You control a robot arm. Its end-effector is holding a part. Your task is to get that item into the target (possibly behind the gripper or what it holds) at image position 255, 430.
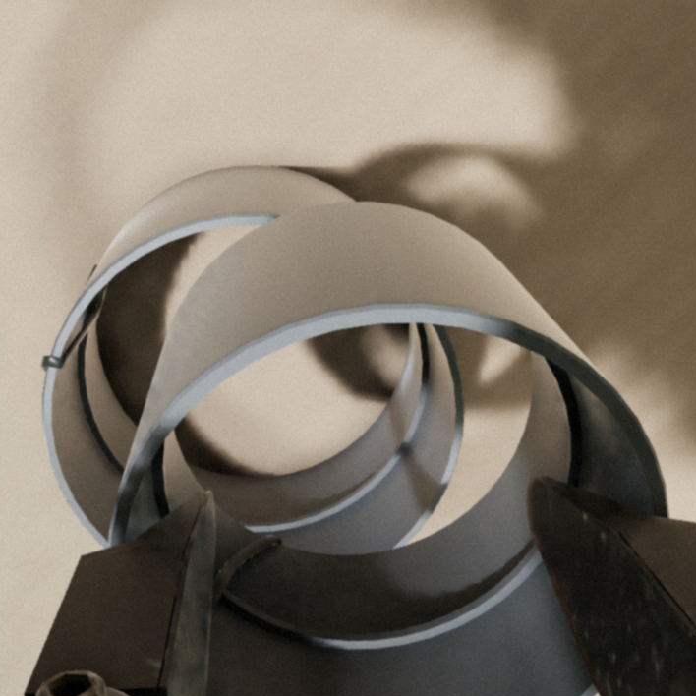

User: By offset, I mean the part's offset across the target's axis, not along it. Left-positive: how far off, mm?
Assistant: -19 mm
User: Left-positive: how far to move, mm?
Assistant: 19 mm
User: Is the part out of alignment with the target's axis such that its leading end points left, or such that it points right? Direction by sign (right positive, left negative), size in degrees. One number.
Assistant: 1
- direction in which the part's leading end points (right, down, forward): [-0.02, -0.47, 0.88]
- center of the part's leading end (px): (349, 400)
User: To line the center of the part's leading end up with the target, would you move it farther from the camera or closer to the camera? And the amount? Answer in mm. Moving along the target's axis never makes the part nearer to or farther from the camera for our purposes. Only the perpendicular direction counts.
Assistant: farther, 14 mm
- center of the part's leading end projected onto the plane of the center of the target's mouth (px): (337, 357)
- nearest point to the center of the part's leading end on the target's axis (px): (256, 481)
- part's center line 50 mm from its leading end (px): (377, 538)
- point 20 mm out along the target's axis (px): (256, 471)
